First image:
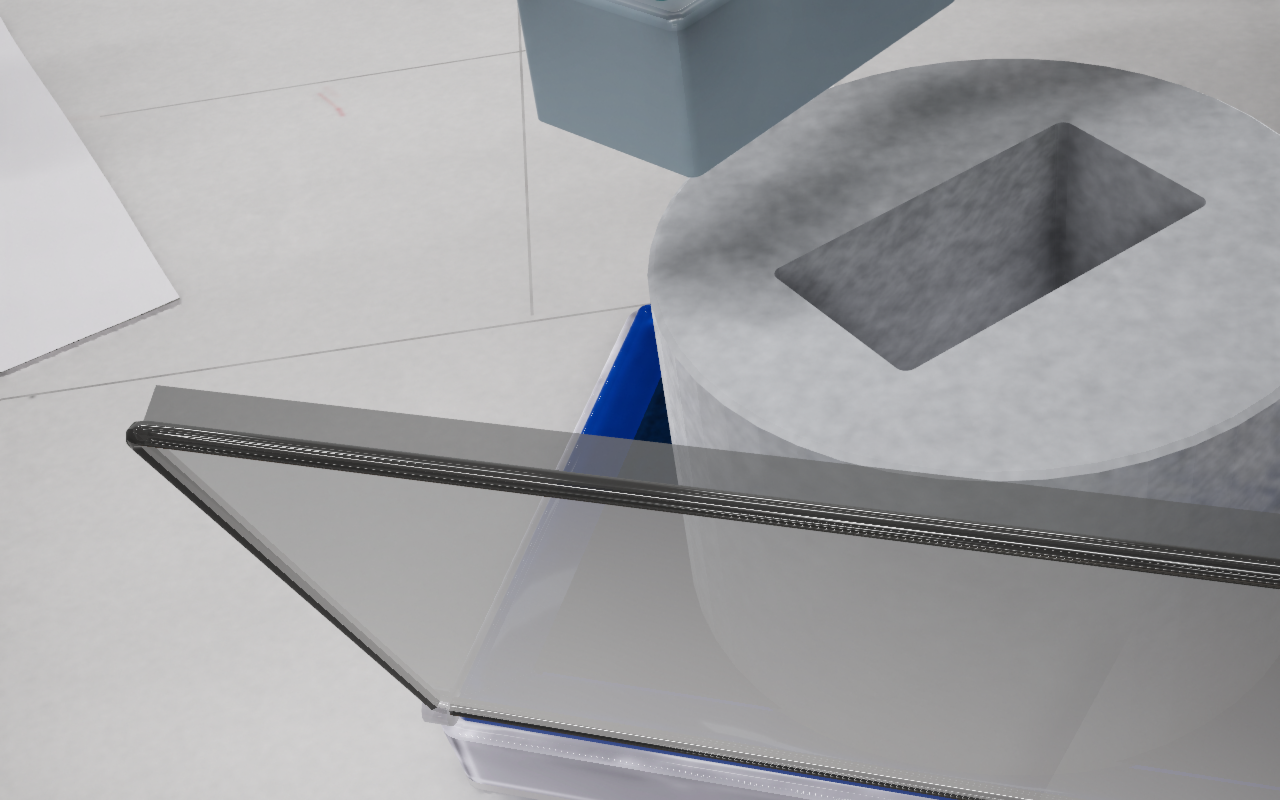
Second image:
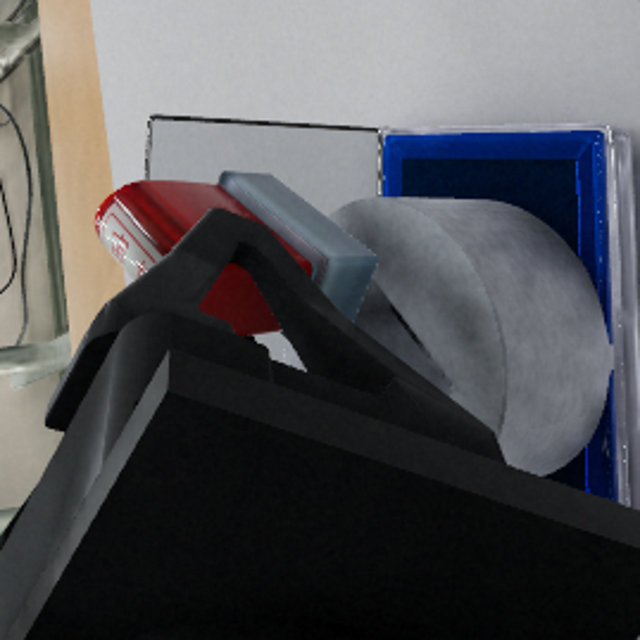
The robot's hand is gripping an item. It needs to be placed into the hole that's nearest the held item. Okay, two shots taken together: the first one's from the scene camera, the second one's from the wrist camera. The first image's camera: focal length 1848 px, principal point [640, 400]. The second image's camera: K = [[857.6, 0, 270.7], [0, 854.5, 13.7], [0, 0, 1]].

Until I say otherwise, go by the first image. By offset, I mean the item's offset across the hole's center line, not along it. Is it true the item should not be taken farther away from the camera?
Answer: Yes

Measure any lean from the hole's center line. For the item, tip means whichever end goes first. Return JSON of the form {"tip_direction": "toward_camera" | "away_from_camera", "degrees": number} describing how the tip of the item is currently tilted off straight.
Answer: {"tip_direction": "toward_camera", "degrees": 3}

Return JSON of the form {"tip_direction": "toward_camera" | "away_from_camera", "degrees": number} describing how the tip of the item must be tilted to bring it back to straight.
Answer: {"tip_direction": "away_from_camera", "degrees": 3}

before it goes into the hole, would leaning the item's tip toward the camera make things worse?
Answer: yes

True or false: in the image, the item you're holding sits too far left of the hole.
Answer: True

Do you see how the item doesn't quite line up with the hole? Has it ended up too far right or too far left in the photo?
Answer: It's ended up too far left.

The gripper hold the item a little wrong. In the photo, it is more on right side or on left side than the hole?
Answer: Left side

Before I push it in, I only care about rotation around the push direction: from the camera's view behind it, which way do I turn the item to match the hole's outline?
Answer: Clockwise

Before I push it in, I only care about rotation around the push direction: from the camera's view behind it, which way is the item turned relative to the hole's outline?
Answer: Counterclockwise

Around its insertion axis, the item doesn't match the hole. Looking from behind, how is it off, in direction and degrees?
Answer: Counter-clockwise by 14°
